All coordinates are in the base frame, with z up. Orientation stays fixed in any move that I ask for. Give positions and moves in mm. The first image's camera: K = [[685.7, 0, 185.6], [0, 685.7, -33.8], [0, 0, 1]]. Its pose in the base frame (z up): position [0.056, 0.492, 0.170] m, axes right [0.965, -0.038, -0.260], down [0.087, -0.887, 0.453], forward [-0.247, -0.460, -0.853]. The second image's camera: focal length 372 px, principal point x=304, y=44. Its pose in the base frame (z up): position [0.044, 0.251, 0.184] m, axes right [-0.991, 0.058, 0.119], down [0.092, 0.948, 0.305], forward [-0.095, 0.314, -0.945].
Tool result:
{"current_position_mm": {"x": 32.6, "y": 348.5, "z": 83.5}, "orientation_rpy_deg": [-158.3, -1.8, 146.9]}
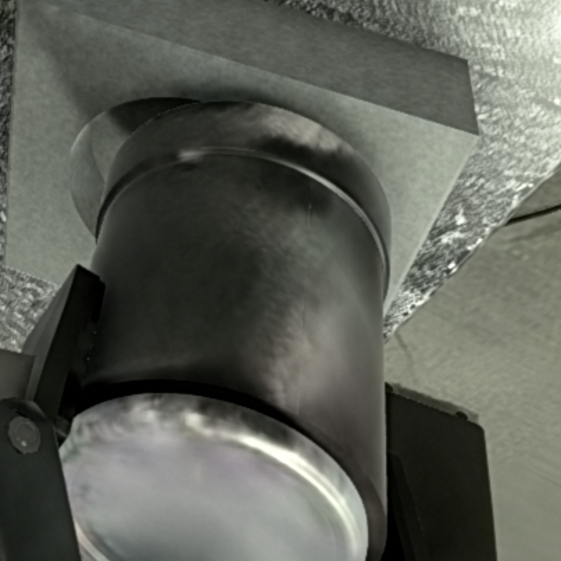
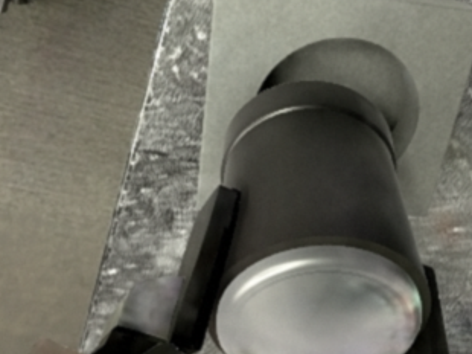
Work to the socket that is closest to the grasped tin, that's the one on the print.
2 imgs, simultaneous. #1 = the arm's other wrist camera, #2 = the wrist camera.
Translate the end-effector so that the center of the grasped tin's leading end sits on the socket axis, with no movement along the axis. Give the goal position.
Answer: {"x": 16.8, "y": 338.4, "z": 83.5}
